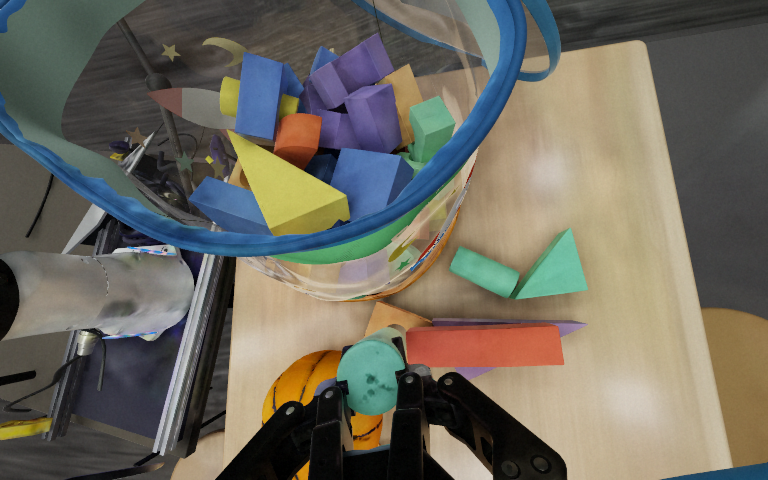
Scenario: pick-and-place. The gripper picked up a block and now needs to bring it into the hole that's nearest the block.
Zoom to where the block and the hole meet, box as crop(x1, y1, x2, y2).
crop(290, 290, 430, 430)
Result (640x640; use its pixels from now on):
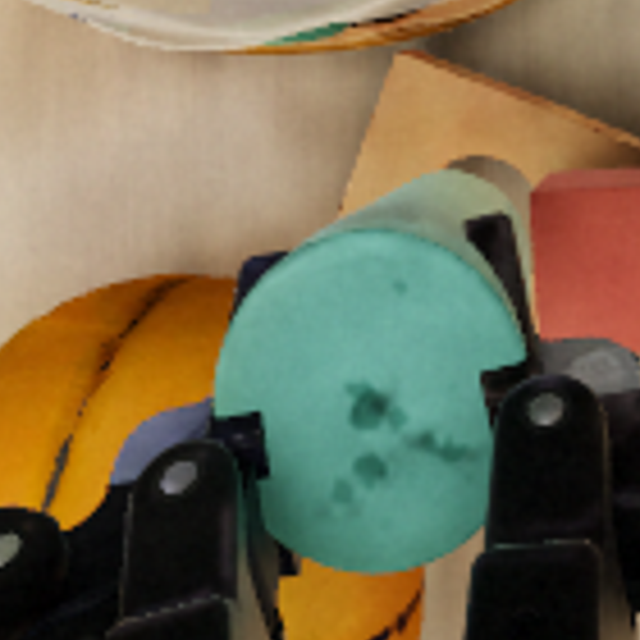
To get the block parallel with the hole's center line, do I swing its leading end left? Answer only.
no
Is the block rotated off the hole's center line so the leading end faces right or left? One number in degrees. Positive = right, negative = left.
-7
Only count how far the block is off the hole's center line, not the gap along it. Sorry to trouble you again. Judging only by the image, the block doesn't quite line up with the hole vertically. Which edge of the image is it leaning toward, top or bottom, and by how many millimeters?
Top, 4 mm
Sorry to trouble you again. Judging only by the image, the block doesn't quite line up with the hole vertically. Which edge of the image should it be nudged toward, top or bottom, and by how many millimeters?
Bottom, 4 mm
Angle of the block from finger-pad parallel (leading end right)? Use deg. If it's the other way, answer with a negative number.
0
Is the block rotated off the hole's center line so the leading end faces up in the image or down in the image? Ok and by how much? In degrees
5 deg down
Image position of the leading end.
[449, 254]
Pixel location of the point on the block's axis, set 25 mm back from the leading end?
[441, 266]
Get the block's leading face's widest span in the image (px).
171
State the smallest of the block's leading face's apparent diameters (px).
160
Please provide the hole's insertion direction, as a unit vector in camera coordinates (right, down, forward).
[0.20, 0.17, 0.96]
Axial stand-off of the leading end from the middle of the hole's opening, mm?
Hard to tell from nearly end-on: roughly 53 to 93 mm. A look from the side would settle it.
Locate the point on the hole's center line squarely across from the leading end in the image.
[433, 273]
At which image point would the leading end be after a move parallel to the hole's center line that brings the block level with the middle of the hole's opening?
[492, 212]
